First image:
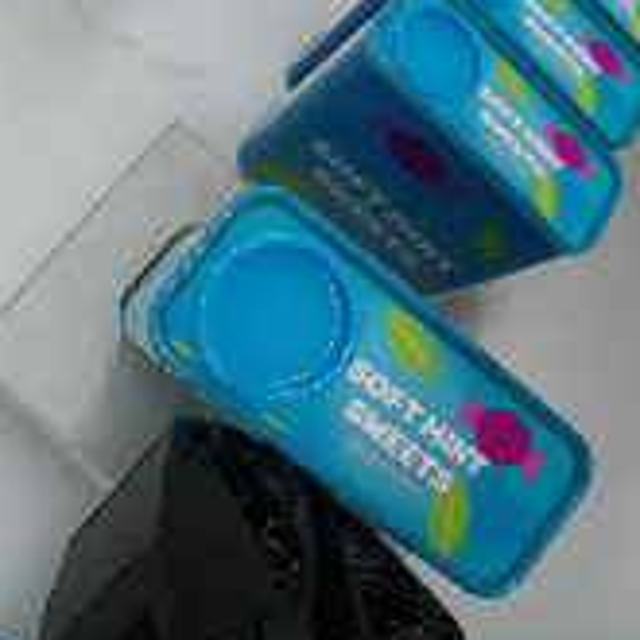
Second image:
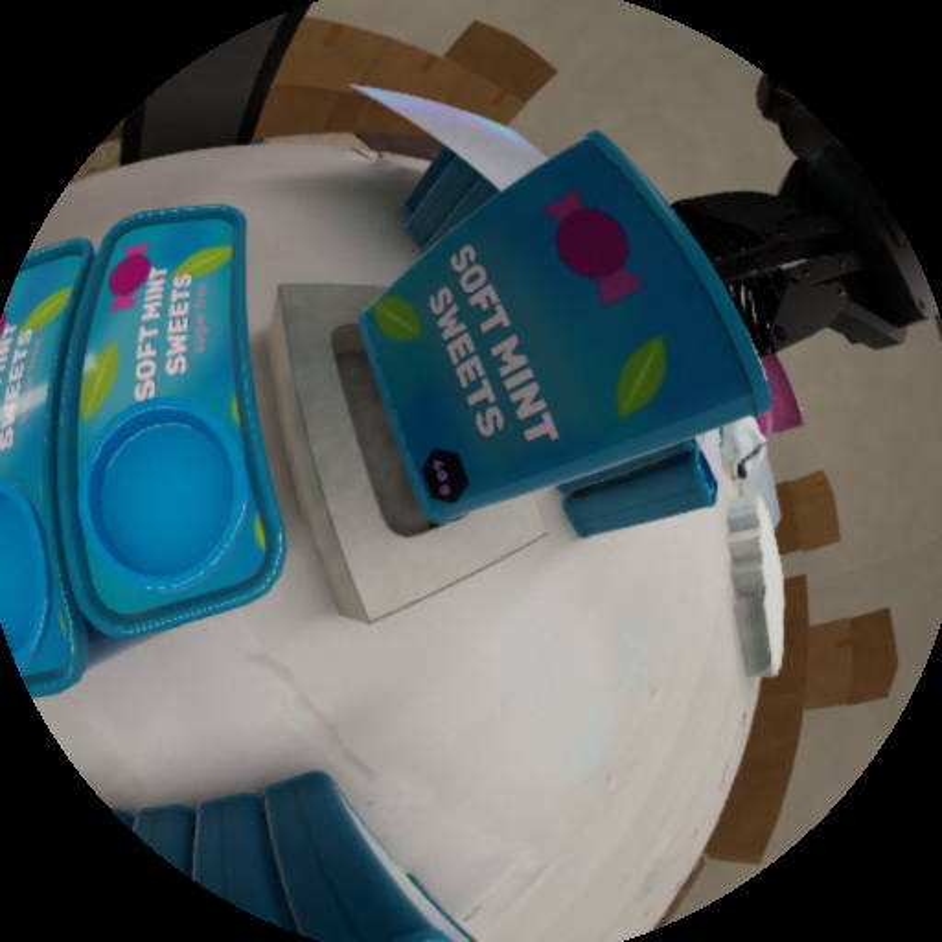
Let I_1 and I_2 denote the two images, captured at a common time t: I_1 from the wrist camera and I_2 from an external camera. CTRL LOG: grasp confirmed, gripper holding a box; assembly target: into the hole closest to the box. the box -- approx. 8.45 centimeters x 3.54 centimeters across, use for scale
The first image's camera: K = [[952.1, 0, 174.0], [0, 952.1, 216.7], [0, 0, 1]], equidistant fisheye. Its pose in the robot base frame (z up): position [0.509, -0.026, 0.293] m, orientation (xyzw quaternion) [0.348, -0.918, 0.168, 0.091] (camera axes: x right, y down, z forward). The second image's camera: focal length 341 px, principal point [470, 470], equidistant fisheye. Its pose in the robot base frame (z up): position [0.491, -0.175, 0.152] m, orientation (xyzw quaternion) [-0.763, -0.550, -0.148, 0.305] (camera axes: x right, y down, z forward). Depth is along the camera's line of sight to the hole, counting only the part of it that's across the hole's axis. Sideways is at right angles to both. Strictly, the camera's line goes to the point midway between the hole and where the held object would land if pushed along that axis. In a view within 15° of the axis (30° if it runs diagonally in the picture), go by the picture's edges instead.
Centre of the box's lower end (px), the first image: [270, 371]
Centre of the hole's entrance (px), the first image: [270, 365]
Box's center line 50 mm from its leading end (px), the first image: [316, 384]
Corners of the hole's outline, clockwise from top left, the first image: [195, 208], [417, 409], [342, 518], [105, 313]
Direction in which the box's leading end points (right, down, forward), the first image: [-0.10, 0.10, 0.99]
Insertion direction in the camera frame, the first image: [-0.28, 0.24, 0.93]
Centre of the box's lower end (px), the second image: [421, 405]
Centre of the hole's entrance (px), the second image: [400, 415]
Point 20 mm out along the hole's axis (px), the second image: [424, 389]
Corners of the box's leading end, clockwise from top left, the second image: [353, 307], [419, 319], [489, 502], [428, 530]
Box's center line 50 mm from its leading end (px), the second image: [536, 335]
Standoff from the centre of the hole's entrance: 9 mm
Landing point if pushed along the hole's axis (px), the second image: [411, 416]
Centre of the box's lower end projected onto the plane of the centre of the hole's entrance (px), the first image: [258, 374]
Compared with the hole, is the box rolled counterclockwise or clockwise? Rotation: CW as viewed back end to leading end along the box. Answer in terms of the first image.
Counterclockwise
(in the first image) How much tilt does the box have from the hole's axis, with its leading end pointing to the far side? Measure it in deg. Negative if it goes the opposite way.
12
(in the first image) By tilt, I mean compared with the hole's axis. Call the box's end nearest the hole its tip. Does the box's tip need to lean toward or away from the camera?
It needs to lean toward the camera.
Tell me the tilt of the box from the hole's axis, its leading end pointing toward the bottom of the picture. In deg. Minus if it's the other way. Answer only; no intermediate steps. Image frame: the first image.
-6
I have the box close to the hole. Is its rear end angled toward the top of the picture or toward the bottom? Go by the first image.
Bottom
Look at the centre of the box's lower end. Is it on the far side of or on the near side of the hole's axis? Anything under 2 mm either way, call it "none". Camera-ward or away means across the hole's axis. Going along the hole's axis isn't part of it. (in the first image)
Near side
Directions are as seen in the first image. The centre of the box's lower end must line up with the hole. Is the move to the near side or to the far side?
Far side
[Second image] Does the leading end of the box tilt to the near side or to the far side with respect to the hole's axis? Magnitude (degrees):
Near side, 10°
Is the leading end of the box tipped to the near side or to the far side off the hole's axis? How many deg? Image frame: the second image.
Near side, 10°
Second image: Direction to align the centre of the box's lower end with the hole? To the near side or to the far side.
Near side
